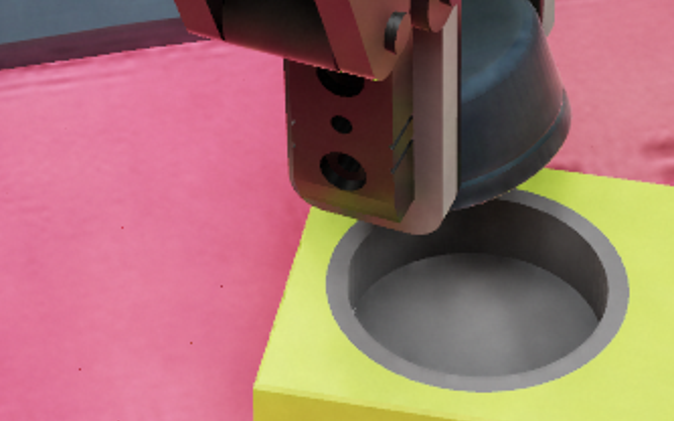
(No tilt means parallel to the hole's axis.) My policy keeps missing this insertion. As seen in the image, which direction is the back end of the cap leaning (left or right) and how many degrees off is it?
Left, 18 degrees
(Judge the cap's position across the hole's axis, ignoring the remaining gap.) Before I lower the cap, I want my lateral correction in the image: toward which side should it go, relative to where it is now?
The right.
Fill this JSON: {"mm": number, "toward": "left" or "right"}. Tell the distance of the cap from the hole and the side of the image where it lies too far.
{"mm": 3.1, "toward": "left"}
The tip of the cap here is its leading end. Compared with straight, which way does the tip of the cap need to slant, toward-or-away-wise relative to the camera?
Away from the camera
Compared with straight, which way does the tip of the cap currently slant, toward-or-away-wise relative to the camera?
Toward the camera
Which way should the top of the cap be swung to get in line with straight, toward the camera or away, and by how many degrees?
Toward the camera, 5°
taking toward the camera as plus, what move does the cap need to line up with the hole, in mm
+17.2 mm
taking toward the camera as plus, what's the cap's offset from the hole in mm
-17.2 mm
